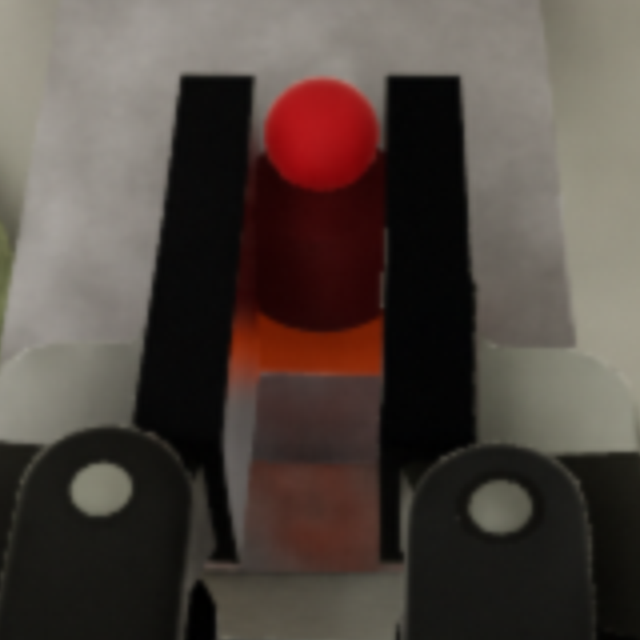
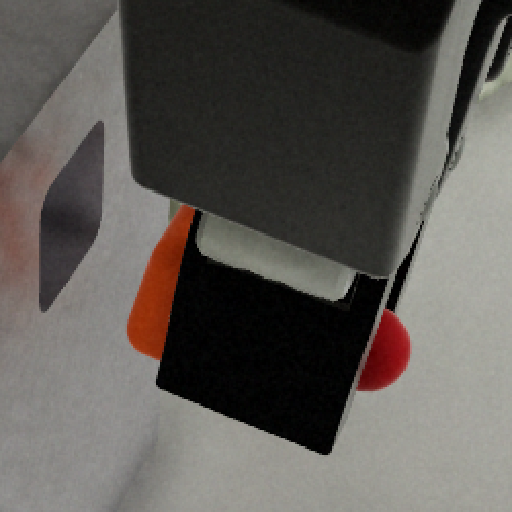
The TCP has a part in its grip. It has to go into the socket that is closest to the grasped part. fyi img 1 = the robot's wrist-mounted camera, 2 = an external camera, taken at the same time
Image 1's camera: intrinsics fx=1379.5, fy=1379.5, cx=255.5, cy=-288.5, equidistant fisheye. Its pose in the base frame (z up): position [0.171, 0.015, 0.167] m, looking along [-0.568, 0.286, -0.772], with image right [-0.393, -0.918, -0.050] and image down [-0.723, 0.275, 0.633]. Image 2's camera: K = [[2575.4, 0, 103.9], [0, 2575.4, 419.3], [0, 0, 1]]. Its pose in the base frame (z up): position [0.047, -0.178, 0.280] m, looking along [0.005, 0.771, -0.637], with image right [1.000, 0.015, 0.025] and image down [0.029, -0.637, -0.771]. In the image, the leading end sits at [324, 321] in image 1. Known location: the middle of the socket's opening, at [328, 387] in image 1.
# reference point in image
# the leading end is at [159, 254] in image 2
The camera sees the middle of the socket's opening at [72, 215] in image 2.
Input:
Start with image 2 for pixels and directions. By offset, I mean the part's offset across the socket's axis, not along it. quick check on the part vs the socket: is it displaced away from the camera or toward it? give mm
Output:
away from the camera, 2.0 mm

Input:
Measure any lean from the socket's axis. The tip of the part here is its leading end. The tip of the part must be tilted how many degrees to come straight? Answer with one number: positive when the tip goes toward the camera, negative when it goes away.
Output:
-9°

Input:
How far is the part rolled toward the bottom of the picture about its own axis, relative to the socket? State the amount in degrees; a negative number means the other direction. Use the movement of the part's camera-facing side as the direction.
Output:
-1

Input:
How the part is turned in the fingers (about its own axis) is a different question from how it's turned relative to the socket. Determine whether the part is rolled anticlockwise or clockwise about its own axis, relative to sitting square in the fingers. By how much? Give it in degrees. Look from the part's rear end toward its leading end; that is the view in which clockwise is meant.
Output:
0°

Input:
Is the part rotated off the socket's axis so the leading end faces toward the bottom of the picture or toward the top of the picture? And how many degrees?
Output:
up, 10°

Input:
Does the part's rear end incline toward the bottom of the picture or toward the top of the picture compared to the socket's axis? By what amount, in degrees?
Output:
down, 10°
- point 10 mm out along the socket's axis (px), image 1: [328, 349]
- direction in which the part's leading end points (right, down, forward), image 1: [0.04, 0.90, 0.43]
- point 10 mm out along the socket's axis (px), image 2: [154, 235]
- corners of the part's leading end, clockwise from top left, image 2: [203, 163], [168, 263], [114, 347], [150, 246]
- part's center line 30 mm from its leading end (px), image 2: [399, 364]
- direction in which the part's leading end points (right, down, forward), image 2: [-0.90, -0.42, 0.10]
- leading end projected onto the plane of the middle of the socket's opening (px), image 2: [73, 233]
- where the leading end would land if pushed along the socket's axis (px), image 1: [325, 363]
